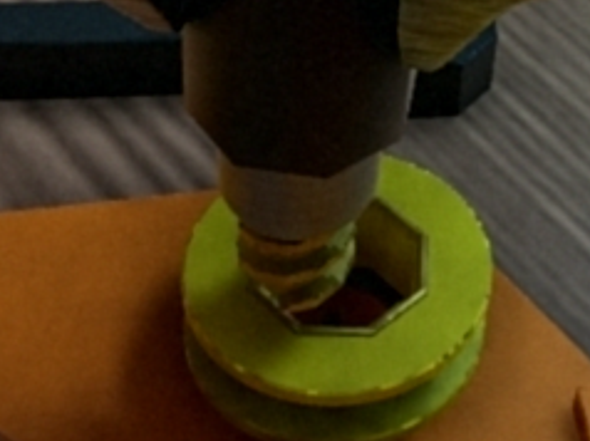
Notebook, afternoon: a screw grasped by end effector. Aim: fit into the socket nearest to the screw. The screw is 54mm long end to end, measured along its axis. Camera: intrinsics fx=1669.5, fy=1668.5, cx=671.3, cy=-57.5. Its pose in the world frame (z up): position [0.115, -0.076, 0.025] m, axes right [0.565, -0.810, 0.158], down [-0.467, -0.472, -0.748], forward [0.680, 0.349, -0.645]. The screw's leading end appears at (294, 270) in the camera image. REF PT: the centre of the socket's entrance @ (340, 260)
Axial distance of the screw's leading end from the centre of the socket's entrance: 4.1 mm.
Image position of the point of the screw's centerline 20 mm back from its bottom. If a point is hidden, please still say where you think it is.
(300, 147)

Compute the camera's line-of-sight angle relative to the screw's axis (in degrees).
37

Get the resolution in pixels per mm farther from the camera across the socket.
7.2

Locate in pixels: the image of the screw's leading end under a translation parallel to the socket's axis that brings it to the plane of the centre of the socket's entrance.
(294, 294)

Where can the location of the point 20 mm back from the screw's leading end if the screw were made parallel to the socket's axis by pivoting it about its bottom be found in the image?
(297, 146)

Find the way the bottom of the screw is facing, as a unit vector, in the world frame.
[0.00, 0.02, -1.00]

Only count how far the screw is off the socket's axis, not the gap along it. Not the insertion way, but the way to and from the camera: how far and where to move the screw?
4.5 mm farther from the camera

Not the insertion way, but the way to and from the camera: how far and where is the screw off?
4.5 mm too close to the camera

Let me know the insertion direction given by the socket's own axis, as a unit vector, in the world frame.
[0.00, 0.00, -1.00]

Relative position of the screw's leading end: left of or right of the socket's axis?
Left

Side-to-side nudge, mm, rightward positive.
4.8 mm

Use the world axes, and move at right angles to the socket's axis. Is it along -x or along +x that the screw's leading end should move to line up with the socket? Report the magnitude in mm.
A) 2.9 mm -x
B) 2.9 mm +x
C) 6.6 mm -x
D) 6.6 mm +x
D

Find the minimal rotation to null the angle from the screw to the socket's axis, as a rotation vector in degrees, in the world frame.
[-1, 0, 0]

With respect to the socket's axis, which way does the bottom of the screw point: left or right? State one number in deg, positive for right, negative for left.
-1
